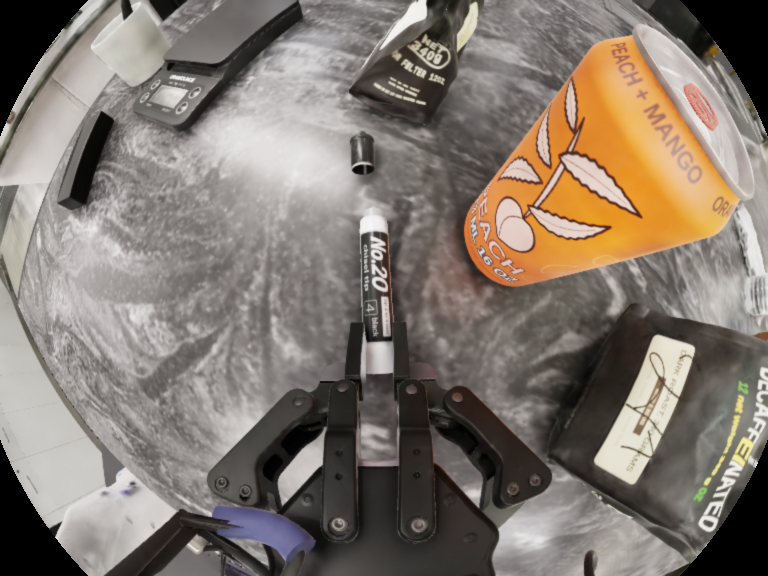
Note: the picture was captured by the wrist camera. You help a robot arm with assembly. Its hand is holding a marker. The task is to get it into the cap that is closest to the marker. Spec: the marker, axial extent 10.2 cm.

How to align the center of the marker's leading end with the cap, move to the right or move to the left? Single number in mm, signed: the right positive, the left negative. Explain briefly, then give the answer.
Leading end at (373, 206), cap at (363, 169)
Gap along the axis ≈ 26.5 mm
Pushed straight in, it lands at (371, 171)
Its miss has a component of 7.9 px to the right
Scale that way ≈ 1.5 px/mm
Offset = 7.9 / 1.5 = 5.3 mm
So: -5.3

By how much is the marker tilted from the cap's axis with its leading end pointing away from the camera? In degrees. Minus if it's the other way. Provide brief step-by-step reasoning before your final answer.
If it were straight, the marker would be seen about 68° from end-on
It's seen about 61° from end-on
Its tail end leans 68 - 61 = 7° nearer to the camera, so its leading end points further from the camera
So: 7

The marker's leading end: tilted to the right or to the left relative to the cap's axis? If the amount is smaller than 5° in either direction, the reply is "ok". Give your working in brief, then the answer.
Leading end at (373, 206)
50 mm back along its center line: (376, 282)
If it were straight, that would be at (377, 283)
The difference has a component of 1.3 px to the left
At about 1.68 px/mm, that's 1.3 / 1.68 = 0.8 mm
Its tail end leans asin(0.8 / 50) = 1° that way, so its leading end points to the right
So: ok

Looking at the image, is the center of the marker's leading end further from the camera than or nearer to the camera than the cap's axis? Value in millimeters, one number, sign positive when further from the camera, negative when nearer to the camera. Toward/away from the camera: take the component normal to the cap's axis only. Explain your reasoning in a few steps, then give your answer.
Leading end at (373, 206), cap at (363, 169)
Gap along the axis ≈ 26.5 mm
Pushed straight in, it lands at (371, 171)
Its miss has a component of 1.7 px further from the camera
Scale that way ≈ 0.72 px/mm
Offset = 1.7 / 0.72 = 2.4 mm
So: 2.4

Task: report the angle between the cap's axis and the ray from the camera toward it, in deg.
60

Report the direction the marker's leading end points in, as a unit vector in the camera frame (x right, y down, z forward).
[-0.05, -0.98, 0.21]
